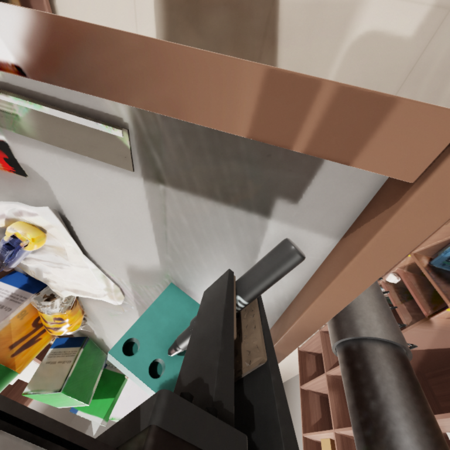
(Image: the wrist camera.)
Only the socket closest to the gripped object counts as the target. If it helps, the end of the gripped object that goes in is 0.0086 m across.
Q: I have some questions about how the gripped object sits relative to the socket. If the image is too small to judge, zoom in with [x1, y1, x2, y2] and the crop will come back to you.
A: [120, 310, 220, 410]
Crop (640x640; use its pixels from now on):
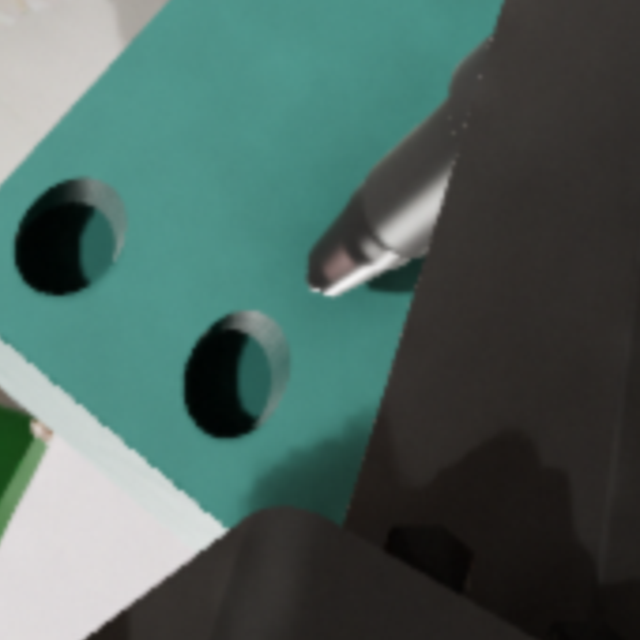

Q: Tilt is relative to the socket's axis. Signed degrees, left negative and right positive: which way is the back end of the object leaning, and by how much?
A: +19°
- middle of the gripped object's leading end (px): (311, 281)
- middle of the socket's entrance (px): (238, 372)
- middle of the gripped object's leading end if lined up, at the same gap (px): (262, 349)
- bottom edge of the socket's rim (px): (223, 438)

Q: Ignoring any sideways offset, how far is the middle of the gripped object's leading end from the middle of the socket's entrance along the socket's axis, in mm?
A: Hard to tell from nearly end-on: about 8 to 28 mm. A side view would help.

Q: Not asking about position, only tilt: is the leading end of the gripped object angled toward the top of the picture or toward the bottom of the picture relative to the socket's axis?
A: down
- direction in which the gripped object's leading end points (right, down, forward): [-0.67, 0.69, 0.28]
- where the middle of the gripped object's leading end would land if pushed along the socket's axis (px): (284, 308)
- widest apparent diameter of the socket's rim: 133 px
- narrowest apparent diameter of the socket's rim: 102 px

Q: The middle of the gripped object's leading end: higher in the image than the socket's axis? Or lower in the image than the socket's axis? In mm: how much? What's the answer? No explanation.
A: higher, 7 mm

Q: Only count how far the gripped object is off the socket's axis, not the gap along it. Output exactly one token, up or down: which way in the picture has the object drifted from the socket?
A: up
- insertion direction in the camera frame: [-0.41, 0.66, 0.63]
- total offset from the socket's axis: 8 mm
